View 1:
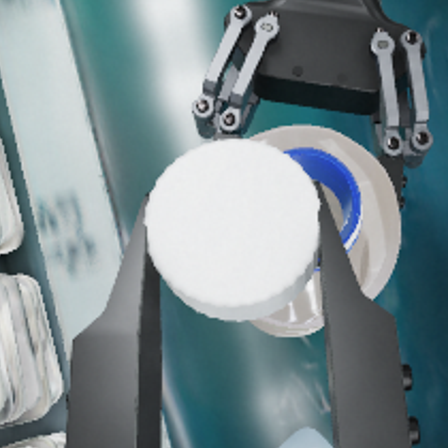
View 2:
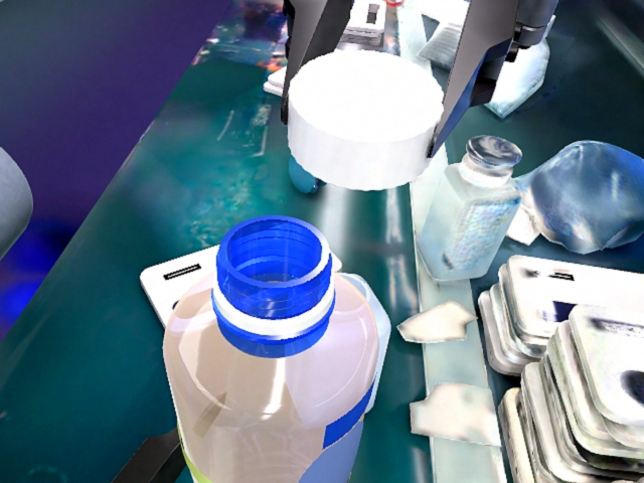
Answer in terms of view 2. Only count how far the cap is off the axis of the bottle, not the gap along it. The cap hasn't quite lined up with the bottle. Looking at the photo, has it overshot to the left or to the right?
It has overshot to the right.
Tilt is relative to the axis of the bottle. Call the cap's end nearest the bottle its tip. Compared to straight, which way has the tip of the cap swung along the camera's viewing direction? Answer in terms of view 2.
Away from the camera
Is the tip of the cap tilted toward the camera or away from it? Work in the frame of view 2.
away
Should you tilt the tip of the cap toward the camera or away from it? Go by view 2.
toward
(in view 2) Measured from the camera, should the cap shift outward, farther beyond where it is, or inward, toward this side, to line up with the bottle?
Inward
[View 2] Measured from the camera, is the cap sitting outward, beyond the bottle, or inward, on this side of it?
Outward
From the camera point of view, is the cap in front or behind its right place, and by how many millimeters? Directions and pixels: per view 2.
Behind, 10 mm
